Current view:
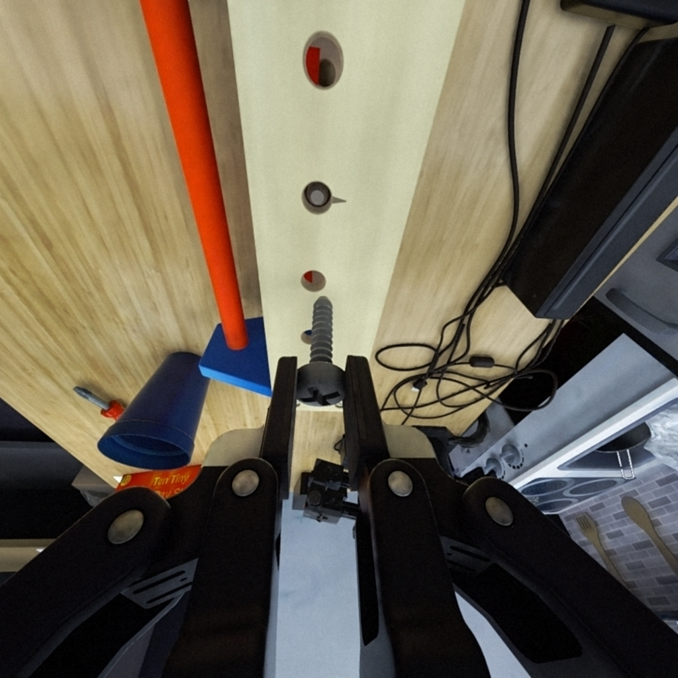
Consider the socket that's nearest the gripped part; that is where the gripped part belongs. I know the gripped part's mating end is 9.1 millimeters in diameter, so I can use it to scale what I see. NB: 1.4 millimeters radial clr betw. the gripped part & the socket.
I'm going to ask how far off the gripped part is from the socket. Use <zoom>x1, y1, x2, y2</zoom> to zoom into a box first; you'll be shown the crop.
<zoom>250, 250, 380, 380</zoom>
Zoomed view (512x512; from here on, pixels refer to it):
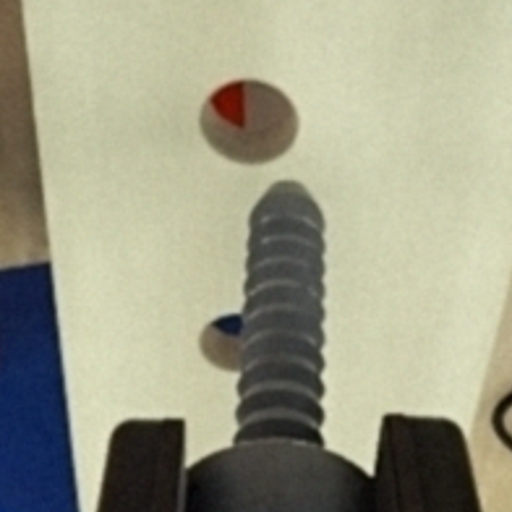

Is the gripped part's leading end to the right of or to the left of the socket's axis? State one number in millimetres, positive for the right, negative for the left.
5.2

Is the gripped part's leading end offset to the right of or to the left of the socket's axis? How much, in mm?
Right, 5.2 mm

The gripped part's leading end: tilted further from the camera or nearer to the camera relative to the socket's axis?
Nearer

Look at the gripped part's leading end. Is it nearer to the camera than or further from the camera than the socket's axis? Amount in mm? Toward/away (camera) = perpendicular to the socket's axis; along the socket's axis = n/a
Nearer, 1.7 mm

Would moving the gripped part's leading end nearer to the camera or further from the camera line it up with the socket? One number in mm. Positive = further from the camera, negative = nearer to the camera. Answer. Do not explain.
1.7

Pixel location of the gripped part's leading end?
(287,196)

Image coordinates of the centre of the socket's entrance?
(249,123)

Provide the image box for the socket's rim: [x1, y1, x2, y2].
[203, 82, 295, 162]

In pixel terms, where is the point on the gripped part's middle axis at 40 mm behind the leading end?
(277,483)

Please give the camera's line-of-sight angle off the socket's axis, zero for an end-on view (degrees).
31°

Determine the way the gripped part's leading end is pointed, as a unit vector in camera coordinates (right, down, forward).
[-0.01, -0.77, 0.63]

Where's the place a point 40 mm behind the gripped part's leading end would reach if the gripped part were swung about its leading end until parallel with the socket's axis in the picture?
(283,450)

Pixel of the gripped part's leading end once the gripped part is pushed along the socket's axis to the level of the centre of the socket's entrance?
(289,114)
